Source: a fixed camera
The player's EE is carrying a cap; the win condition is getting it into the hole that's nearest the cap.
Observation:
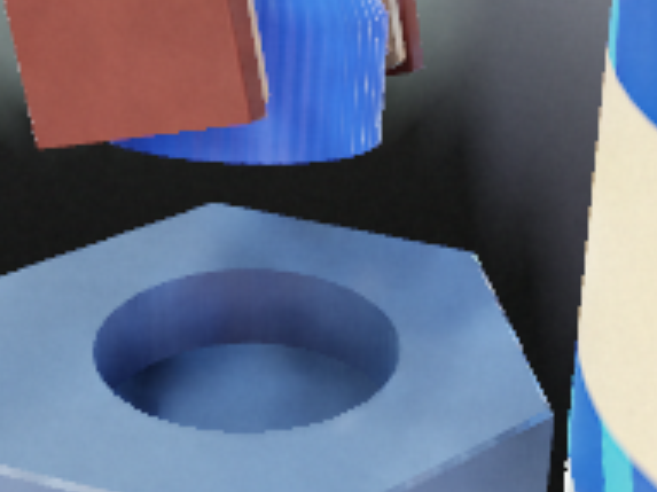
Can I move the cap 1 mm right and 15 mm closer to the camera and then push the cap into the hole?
No. Swing the cap's upper end 3° left and 14° closer to the camera, pivoting on its lower end. Then make that move, and slide it straight in.
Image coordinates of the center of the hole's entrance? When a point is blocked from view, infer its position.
(247, 344)
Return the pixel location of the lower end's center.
(234, 131)
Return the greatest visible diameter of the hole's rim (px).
307 px
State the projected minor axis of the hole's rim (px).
163 px
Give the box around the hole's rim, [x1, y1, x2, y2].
[93, 269, 400, 431]
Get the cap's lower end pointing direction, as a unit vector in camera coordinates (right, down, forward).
[-0.07, 0.96, 0.27]
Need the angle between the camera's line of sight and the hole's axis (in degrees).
58°
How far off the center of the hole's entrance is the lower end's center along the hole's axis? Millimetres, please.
17 mm
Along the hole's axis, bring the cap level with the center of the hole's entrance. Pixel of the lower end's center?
(236, 269)
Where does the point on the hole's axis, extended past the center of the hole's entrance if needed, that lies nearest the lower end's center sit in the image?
(247, 198)
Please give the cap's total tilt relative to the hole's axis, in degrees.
14°
